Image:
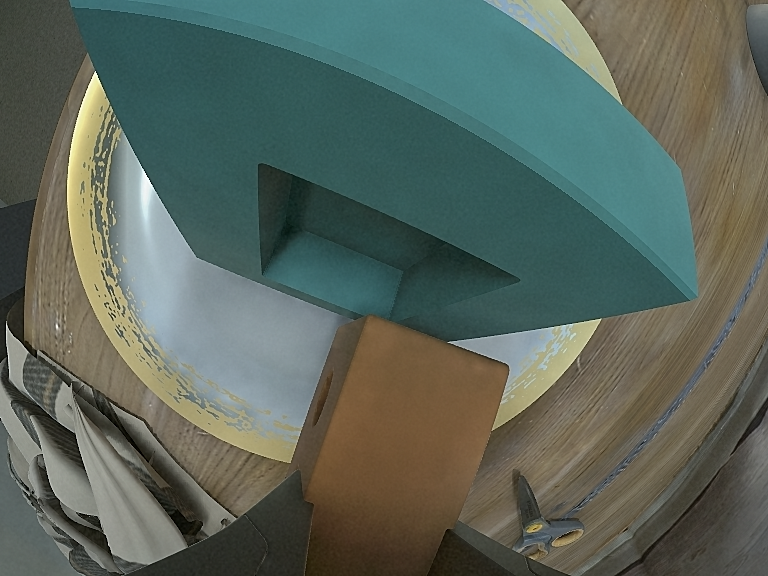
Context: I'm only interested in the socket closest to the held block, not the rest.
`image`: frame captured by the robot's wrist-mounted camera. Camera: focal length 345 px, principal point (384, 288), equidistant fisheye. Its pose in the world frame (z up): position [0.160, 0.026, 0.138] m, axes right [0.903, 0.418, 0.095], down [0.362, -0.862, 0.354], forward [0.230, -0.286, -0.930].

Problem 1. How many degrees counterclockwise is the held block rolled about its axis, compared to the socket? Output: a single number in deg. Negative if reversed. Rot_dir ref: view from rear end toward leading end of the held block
4
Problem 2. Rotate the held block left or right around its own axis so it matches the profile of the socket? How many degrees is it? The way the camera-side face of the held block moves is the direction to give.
4° right
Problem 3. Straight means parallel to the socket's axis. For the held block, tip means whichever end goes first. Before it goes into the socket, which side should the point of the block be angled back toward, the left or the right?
It should be angled back toward the left.
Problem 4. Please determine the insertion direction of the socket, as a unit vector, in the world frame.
[0.00, 0.82, -0.57]
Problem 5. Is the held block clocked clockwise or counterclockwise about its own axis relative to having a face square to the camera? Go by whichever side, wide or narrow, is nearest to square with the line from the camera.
Clockwise
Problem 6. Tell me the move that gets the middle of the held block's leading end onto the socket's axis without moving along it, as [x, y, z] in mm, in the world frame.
[-24.0, 12.9, 18.6]
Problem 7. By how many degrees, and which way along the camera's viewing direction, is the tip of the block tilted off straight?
4° toward the camera
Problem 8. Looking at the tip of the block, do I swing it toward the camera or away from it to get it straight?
Away
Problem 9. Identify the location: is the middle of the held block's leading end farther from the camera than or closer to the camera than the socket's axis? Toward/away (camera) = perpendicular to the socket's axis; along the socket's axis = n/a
Farther
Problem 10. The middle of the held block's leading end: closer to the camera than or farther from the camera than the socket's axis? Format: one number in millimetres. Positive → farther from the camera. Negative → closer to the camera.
28.1
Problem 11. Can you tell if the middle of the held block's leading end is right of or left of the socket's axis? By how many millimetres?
17.2 mm right
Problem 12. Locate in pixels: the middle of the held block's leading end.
(407, 342)
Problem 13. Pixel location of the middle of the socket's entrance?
(348, 276)
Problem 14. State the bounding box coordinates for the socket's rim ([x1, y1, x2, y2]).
[257, 160, 523, 324]
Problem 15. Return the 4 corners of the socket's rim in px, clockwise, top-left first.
(257, 160), (523, 280), (387, 324), (261, 275)
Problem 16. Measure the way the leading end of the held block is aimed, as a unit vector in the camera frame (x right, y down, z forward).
[0.32, -0.92, 0.23]
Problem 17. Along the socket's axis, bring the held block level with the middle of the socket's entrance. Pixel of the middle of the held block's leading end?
(411, 328)
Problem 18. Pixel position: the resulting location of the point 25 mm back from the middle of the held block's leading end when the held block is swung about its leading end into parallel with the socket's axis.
(380, 430)
